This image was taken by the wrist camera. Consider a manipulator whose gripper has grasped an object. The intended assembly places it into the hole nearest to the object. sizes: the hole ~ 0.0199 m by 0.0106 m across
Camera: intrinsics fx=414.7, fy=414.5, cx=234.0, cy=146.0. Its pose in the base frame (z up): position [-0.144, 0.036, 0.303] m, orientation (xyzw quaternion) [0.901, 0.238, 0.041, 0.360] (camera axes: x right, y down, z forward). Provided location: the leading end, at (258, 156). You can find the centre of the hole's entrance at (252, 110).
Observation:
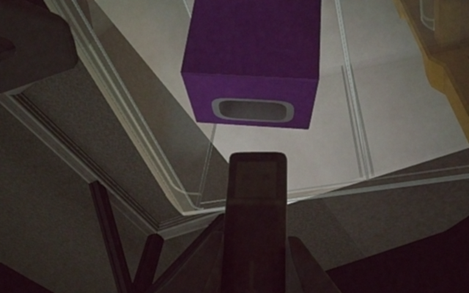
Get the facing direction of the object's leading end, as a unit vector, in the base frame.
[-0.18, 0.28, -0.94]

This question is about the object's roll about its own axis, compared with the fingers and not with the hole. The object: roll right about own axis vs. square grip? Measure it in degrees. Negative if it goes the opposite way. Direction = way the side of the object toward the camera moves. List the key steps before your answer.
Across its leading end, its midline runs from (230, 156) to (287, 156)
Square in the fingers, that would run from (229, 155) to (287, 158)
So it's rolled about 6° left
So: -6

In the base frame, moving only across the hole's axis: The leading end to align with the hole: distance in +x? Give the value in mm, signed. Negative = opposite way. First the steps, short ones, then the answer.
Move right ≈ -3.1 mm, along [0.90, 0.43, 0.00]
Move away from the camera ≈ -15.2 mm, along [0.39, -0.83, -0.39]
x: -3.1 × 0.9 + -15.2 × 0.39 = -8.7 mm
So: -8.7

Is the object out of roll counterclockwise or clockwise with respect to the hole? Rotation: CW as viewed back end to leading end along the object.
counterclockwise

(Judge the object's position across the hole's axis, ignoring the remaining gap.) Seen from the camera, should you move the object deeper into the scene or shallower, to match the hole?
Shallower

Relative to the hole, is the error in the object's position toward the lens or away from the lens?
Away from the lens

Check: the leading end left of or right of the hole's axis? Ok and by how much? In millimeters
3.1 mm right

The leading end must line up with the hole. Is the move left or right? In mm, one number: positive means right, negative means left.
-3.1

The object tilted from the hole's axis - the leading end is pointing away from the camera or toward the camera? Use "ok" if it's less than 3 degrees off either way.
away

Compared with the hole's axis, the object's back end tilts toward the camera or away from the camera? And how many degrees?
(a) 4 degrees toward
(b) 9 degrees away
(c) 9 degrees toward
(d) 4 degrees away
a

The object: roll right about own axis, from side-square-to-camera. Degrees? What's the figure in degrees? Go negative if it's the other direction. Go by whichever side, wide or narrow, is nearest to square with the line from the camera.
-6

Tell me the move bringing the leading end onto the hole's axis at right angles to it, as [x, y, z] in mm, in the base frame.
[-8.8, 11.3, 6.0]

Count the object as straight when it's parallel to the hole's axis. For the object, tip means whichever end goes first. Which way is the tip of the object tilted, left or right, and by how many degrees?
Left, 2 degrees

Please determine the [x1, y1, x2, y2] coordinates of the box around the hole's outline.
[218, 100, 286, 120]

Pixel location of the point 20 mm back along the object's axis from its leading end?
(255, 216)

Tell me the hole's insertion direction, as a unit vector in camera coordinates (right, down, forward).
[0.11, -0.90, 0.41]

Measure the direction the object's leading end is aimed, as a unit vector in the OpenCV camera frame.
[0.07, -0.88, 0.47]

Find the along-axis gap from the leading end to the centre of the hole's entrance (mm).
7.9

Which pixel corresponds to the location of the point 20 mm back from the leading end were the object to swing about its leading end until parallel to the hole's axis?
(252, 218)

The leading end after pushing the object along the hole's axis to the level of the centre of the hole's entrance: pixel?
(260, 134)
